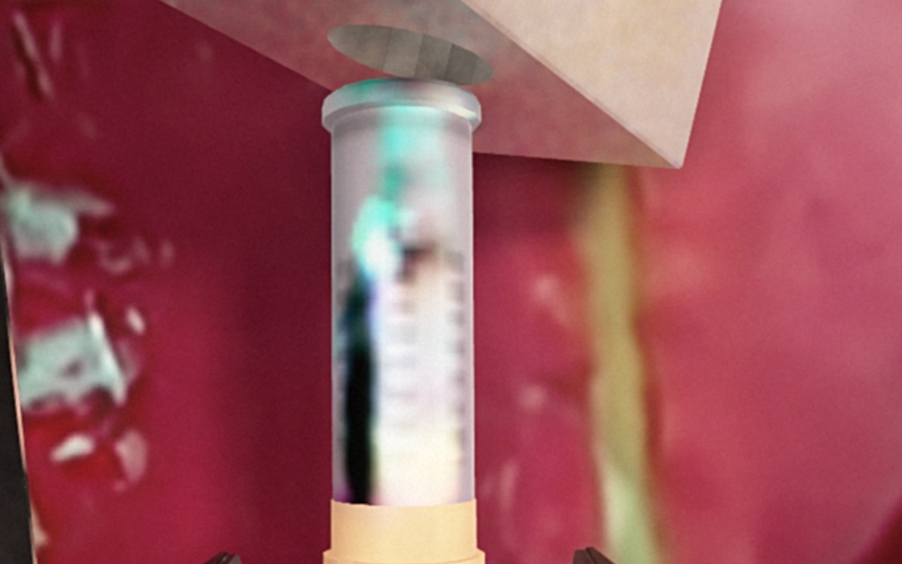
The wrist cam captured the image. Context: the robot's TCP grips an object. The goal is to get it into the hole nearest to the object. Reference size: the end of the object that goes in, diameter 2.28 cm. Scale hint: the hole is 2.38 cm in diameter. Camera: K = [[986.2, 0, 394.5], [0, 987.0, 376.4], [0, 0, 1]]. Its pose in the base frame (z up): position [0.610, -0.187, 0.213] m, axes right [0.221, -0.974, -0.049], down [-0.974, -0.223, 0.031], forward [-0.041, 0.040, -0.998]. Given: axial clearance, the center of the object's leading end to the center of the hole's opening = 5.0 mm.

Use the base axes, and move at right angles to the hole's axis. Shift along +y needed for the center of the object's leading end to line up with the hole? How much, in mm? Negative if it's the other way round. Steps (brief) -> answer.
Move right ≈ 0.0 mm, along [0.00, -1.00, -0.10]
Move farther from the camera ≈ -5.7 mm, along [0.00, 0.10, -1.00]
y: 0.0 × -1.0 + -5.7 × 0.1 = -0.6 mm
Final answer: -0.6

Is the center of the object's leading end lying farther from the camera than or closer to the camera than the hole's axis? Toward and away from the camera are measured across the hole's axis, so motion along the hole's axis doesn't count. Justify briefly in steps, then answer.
Leading end at (401, 101), hole at (410, 57)
Gap along the axis ≈ 5.0 mm
Pushed straight in, it lands at (408, 67)
Its miss has a component of 10.8 px farther from the camera
Scale that way ≈ 1.89 px/mm
Offset = 10.8 / 1.89 = 5.7 mm
Final answer: farther

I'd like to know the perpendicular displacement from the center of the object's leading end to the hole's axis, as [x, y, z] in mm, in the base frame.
[0.0, -0.5, 5.7]

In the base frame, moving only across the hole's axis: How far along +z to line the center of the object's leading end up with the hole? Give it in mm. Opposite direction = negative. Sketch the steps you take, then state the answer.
Move right ≈ 0.0 mm, along [0.00, -1.00, -0.10]
Move farther from the camera ≈ -5.7 mm, along [0.00, 0.10, -1.00]
z: 0.0 × -0.1 + -5.7 × -1.0 = 5.7 mm
Final answer: 5.7

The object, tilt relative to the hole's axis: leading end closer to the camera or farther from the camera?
farther

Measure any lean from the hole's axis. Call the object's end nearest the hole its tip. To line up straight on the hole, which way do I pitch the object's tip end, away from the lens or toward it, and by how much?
Toward the lens, 5°

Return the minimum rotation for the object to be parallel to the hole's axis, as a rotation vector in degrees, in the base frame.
[0, -4, -13]

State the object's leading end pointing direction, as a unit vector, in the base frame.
[0.97, 0.23, -0.06]
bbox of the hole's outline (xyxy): [327, 24, 494, 85]
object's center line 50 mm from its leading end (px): (403, 442)
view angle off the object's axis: 73°
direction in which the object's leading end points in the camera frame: [-0.01, -1.00, 0.03]
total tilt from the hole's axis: 14°
